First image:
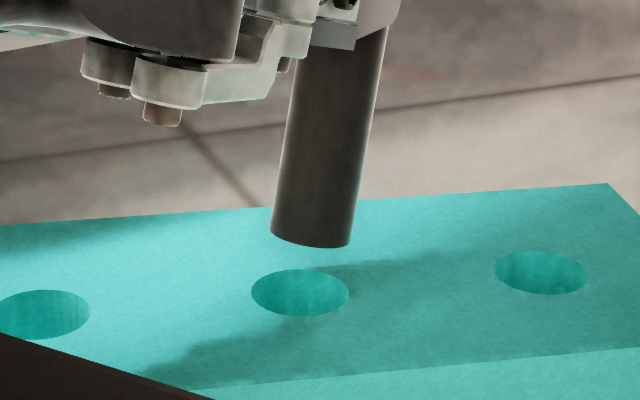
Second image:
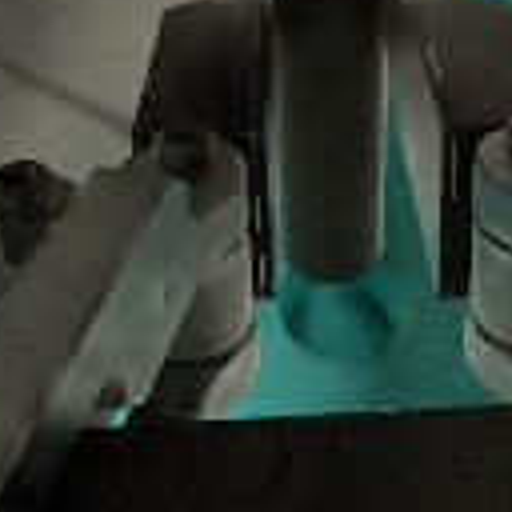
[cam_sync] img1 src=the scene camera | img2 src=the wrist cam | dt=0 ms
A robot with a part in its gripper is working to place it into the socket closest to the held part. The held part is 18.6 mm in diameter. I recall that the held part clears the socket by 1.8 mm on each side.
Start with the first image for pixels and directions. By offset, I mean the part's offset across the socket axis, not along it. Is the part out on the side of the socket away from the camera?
Yes
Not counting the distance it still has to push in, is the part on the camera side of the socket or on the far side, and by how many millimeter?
On the far side, 4.1 mm.
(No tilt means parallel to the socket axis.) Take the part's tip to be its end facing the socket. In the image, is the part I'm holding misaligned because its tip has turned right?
No
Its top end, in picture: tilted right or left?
right
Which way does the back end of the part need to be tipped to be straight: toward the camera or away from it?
The back end needs to be tipped toward the camera.
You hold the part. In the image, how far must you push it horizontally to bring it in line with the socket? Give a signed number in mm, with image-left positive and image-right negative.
+1.8 mm
